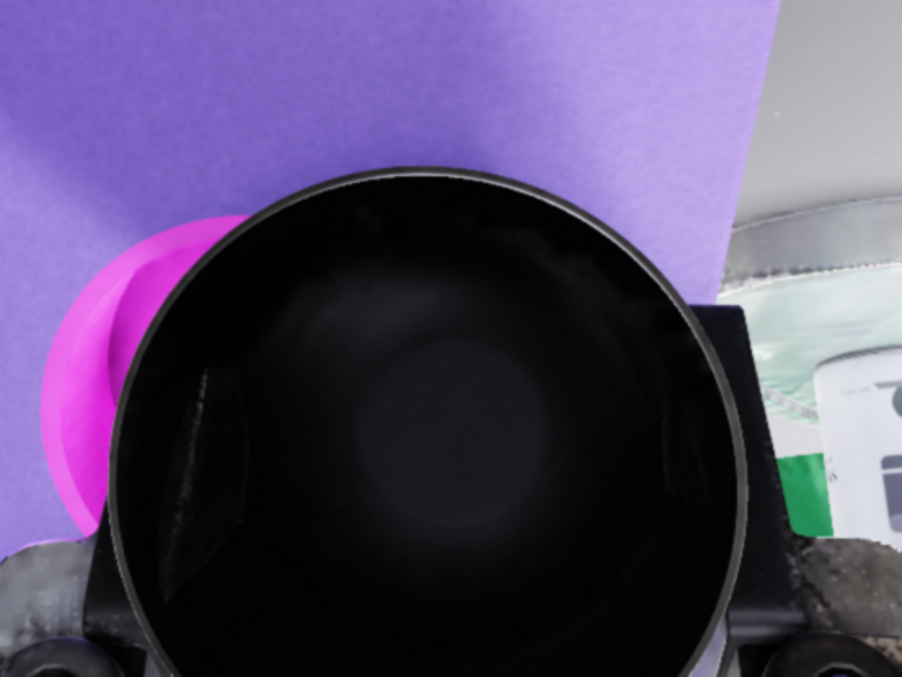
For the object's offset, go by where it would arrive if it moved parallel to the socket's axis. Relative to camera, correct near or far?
Far

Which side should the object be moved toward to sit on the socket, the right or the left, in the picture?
left

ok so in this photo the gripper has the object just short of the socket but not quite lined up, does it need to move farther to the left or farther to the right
farther to the left

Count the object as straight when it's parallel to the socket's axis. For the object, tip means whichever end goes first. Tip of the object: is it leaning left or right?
Right.

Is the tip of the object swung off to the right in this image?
Yes.

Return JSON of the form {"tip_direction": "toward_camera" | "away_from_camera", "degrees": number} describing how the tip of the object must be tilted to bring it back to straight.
{"tip_direction": "toward_camera", "degrees": 15}

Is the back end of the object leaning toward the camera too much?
Yes

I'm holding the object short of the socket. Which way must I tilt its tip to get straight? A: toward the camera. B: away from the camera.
A
